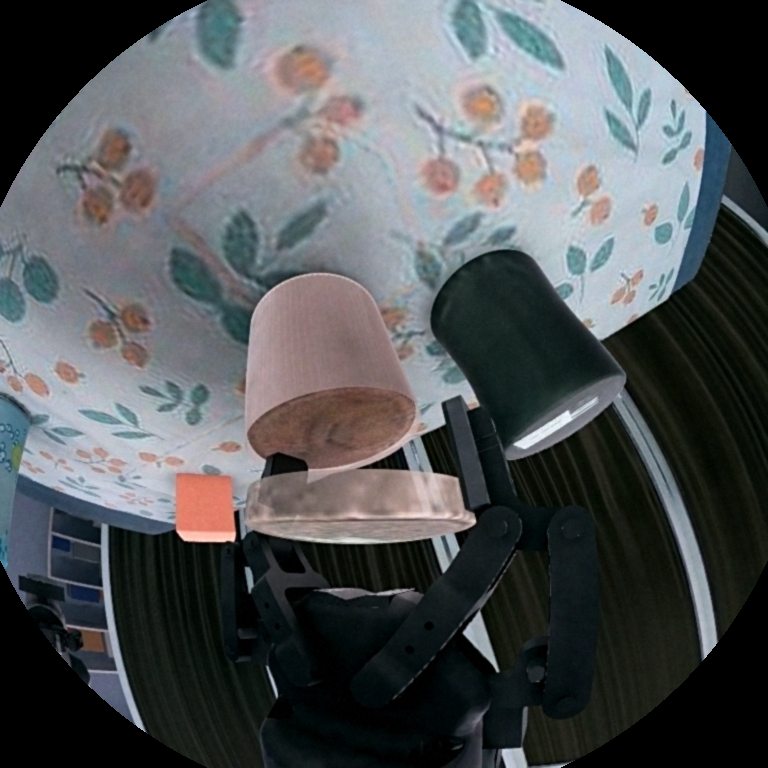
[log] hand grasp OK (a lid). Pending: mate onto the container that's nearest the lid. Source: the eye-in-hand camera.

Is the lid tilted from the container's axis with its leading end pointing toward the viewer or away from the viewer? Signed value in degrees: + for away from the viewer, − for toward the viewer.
-1
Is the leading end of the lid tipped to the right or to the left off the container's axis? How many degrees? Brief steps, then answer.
Leading end at (360, 504)
10 mm back along its center line: (360, 530)
If it were straight, that would be at (366, 529)
The difference has a component of 6.0 px to the left
At about 2.8 px/mm, that's 6.0 / 2.8 = 2.1 mm
Its tail end leans asin(2.1 / 10) = 12° that way, so its leading end points to the right
Answer: right, 12 deg
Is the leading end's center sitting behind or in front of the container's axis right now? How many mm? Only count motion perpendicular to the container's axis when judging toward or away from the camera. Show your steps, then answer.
Leading end at (360, 504), container at (334, 436)
Gap along the axis ≈ 33.4 mm
Pushed straight on, it lands at (342, 426)
Its miss has a component of 8.3 px toward the viewer
Scale that way ≈ 1.09 px/mm
Offset = 8.3 / 1.09 = 7.6 mm
Answer: in front, 7.6 mm
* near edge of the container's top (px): (322, 386)
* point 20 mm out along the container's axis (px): (343, 479)
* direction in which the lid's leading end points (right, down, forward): [-0.04, -0.81, 0.58]
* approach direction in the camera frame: [-0.26, -0.78, 0.57]
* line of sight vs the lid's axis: 78 deg
